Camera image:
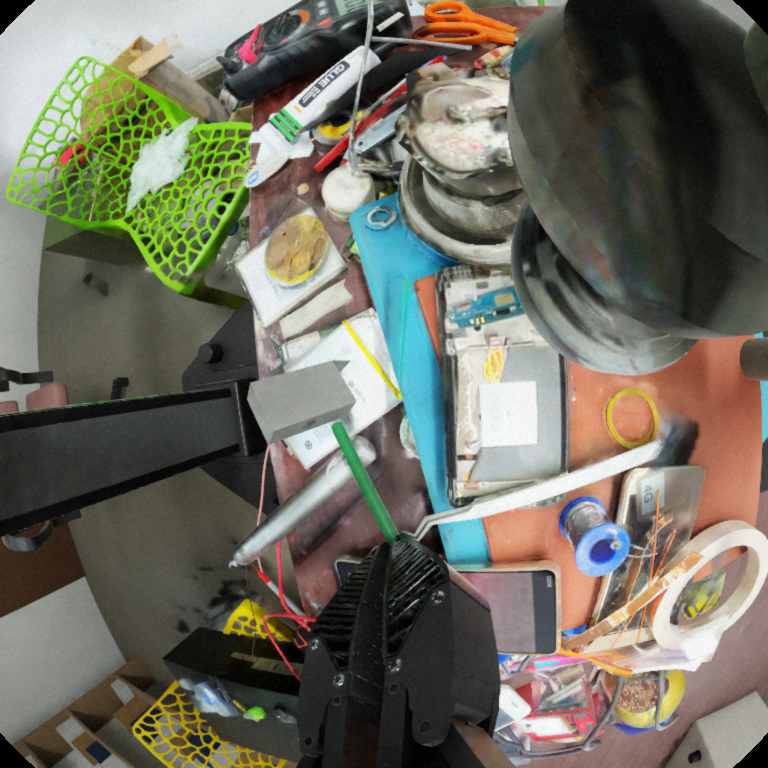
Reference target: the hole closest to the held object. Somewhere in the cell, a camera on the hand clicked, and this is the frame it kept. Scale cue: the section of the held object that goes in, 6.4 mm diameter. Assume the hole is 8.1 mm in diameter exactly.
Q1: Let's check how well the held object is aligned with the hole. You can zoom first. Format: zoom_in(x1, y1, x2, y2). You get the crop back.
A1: zoom_in(290, 370, 400, 480)
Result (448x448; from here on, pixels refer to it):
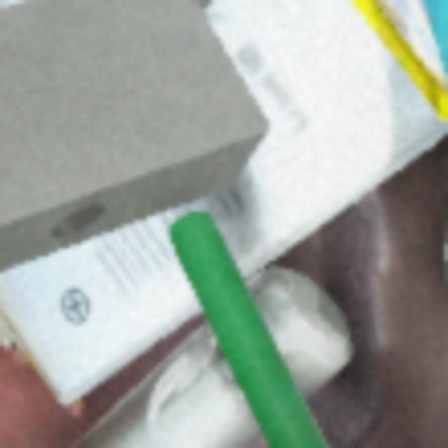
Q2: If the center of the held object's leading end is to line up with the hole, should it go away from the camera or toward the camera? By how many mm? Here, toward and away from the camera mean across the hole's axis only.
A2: Away, 5.8 mm
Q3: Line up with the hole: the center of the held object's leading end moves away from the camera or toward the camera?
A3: Away
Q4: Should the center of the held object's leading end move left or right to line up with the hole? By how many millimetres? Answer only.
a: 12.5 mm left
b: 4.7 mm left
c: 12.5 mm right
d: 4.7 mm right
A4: a
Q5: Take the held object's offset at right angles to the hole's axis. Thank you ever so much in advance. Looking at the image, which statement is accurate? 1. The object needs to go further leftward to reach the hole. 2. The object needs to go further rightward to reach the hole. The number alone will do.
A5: 1
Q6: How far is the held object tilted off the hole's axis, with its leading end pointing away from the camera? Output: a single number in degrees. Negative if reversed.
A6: +10
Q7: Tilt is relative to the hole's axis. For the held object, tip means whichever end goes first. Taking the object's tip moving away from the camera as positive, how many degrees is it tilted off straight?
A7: 10°
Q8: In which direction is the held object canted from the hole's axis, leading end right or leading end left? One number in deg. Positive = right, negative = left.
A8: +4
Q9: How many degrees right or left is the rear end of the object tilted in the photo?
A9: 4° left.
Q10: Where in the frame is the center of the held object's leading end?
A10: (188, 223)
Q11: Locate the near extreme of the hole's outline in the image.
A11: (72, 213)
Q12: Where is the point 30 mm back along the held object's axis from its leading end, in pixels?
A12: (288, 425)
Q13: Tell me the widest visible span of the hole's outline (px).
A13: 60 px
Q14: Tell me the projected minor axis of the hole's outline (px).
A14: 19 px
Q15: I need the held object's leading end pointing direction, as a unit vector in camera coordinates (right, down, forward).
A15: [-0.45, -0.76, 0.47]
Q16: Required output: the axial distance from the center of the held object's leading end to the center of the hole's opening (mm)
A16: 9.4 mm
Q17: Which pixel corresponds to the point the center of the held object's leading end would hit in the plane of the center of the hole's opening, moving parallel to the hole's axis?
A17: (154, 162)
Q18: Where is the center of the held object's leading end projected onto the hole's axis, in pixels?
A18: (110, 281)
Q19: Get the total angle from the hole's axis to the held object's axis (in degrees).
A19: 11°
